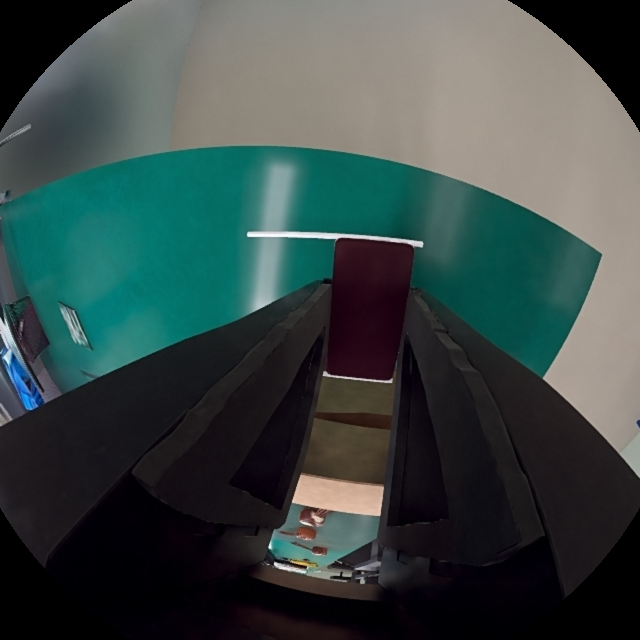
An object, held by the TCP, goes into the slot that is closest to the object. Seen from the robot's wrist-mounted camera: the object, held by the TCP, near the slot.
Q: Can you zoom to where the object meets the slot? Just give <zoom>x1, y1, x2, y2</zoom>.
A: <zoom>120, 230, 480, 590</zoom>
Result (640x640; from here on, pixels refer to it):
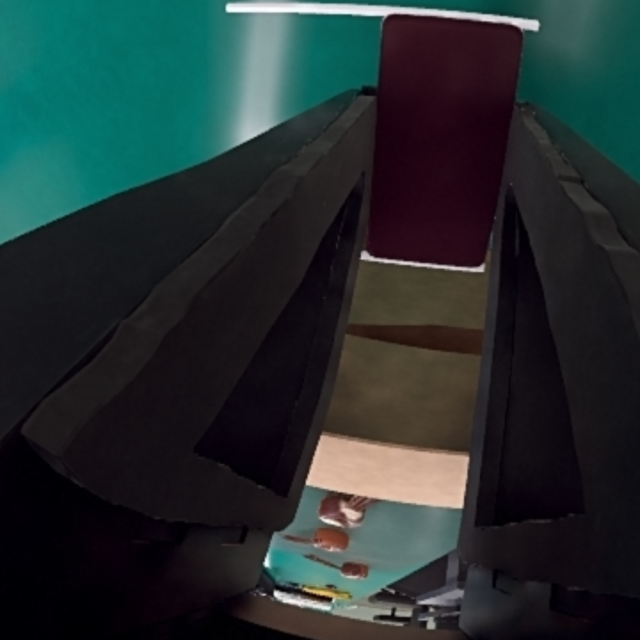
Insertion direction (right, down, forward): [-0.02, 0.87, 0.48]
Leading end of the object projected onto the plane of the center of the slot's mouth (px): (356, 363)
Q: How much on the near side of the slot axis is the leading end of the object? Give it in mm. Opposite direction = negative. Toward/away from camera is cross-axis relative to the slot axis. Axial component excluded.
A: +10.9
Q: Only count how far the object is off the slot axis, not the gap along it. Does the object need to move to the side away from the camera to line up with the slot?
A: Yes
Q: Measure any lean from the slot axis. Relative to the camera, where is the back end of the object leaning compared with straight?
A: Away from the camera
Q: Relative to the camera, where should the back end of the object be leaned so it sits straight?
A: Toward the camera
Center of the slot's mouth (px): (427, 336)
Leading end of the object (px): (360, 259)
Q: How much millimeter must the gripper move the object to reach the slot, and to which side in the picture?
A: 15.9 mm to the right
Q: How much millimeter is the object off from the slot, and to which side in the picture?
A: 15.9 mm to the left
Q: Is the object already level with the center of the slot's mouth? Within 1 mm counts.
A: No
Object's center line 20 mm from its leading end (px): (368, 153)
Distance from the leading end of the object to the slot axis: 19.3 mm
